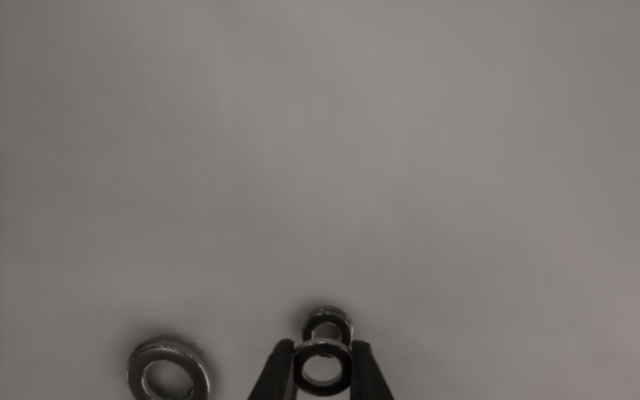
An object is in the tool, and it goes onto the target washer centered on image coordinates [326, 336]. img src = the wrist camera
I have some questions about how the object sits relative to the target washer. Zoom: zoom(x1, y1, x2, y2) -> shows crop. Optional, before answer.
zoom(220, 190, 430, 400)
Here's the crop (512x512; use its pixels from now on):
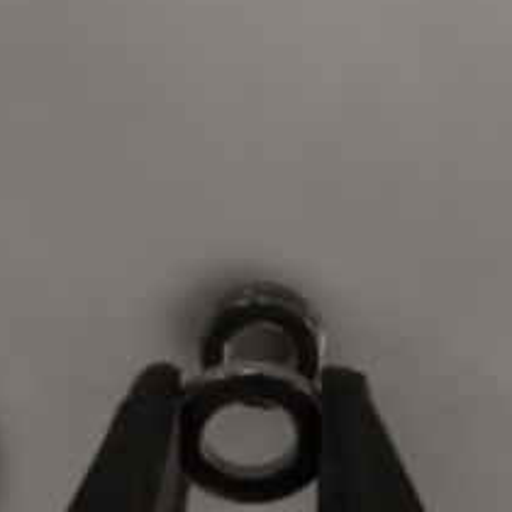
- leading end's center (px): (249, 428)
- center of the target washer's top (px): (260, 357)
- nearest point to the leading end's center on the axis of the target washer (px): (243, 507)
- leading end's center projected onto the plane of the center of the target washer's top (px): (265, 293)
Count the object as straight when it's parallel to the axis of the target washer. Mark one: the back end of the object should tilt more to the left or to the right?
left
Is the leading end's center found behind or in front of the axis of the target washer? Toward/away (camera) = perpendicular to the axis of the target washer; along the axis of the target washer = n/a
in front
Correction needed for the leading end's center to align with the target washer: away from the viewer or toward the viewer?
away
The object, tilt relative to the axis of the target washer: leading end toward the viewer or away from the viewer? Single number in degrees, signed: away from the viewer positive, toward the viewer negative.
-5
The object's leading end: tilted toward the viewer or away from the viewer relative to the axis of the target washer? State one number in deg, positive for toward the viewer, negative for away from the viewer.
5
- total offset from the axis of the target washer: 11.0 mm
